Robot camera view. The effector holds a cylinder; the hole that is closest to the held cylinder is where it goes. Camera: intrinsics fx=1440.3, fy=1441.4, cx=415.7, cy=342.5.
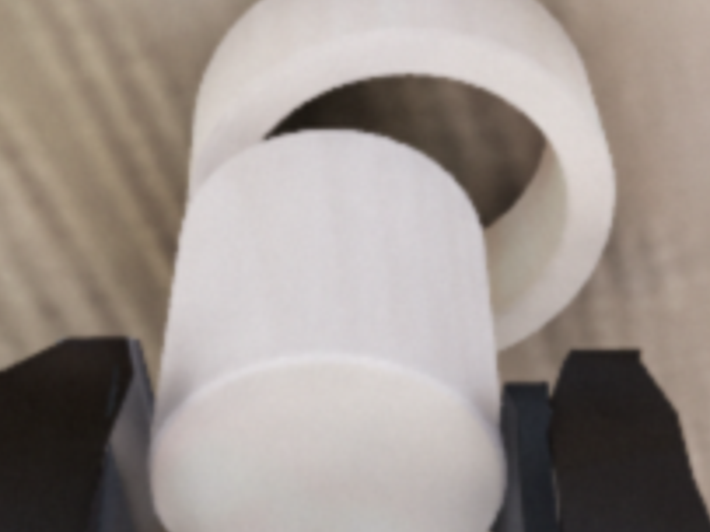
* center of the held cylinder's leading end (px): (332, 255)
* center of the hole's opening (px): (403, 221)
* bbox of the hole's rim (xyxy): [236, 77, 569, 345]
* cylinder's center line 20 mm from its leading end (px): (329, 402)
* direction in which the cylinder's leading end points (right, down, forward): [-0.03, -0.67, 0.74]
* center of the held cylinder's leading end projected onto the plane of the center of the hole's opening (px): (332, 241)

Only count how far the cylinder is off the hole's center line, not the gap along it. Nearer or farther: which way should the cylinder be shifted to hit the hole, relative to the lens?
Nearer

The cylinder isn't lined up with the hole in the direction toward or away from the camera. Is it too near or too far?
Too far

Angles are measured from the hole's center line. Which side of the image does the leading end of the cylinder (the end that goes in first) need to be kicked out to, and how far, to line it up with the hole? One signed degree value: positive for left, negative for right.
2°

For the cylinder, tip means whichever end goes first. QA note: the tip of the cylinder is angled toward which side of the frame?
Right
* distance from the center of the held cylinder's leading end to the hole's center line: 7.2 mm
